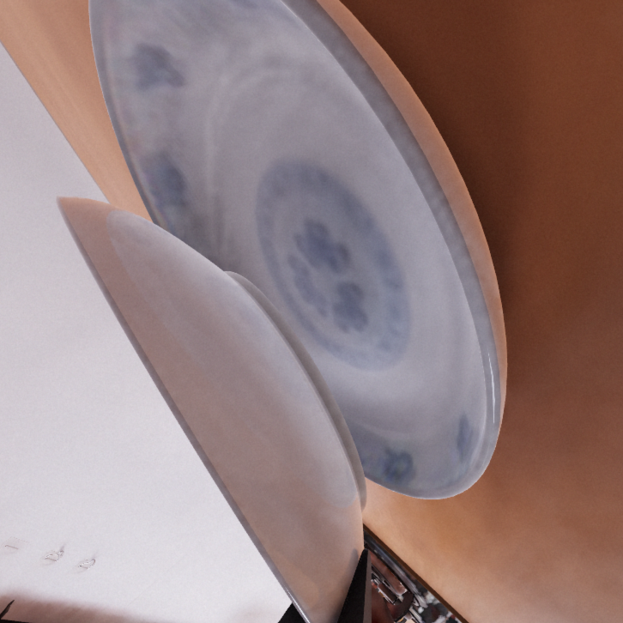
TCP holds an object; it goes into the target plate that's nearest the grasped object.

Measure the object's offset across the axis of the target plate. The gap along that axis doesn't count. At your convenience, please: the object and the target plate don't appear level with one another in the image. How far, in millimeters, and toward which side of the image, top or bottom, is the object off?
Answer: Toward the bottom, 30.5 mm
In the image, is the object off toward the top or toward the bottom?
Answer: Bottom
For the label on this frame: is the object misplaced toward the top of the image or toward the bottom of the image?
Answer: Bottom
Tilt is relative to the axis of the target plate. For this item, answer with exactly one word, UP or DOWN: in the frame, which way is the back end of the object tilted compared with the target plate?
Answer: UP
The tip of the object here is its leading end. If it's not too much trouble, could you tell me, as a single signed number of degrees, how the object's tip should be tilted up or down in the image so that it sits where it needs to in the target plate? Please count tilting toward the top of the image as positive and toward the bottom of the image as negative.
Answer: +10°
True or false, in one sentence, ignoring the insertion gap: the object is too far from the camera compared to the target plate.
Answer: True, it is too far from the camera.
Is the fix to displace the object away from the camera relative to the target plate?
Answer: No
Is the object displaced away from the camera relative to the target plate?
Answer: Yes
